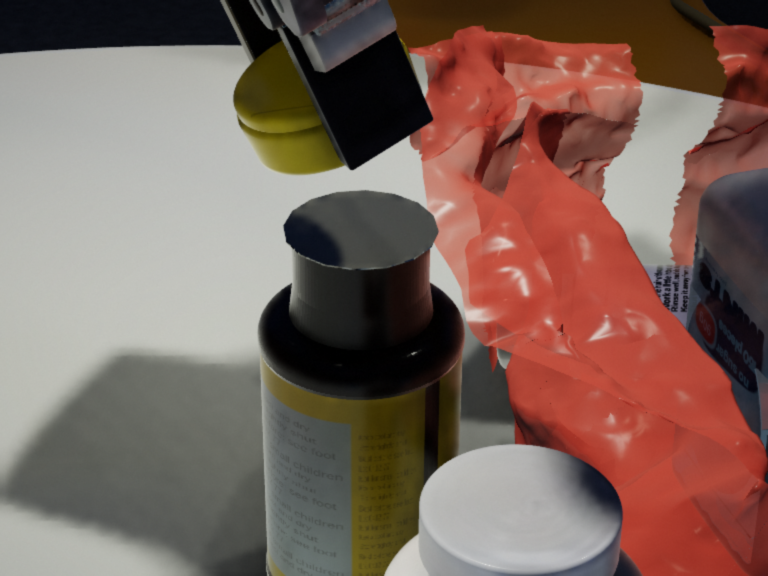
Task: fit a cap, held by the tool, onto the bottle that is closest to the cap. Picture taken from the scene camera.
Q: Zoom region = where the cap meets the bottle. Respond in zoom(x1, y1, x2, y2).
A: zoom(220, 0, 590, 370)
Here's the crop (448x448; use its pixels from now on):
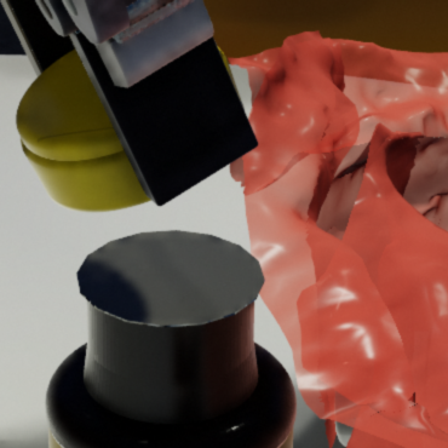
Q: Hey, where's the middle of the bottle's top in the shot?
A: [170, 276]
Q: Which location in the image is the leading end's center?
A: [143, 146]
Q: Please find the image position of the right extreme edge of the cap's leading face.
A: [244, 111]
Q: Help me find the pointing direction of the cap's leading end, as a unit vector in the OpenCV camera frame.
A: [0.35, 0.76, 0.55]
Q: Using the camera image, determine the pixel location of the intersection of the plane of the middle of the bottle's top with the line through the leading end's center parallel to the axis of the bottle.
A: [145, 281]
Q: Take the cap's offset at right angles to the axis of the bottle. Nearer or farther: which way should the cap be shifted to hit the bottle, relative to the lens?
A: Farther
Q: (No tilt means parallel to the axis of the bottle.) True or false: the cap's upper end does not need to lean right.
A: false
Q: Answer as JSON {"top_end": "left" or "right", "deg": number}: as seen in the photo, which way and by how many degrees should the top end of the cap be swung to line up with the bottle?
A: {"top_end": "right", "deg": 21}
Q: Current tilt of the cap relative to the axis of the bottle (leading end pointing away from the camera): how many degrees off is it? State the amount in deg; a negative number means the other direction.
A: 3
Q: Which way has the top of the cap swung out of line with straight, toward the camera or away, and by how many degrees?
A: Toward the camera, 3°
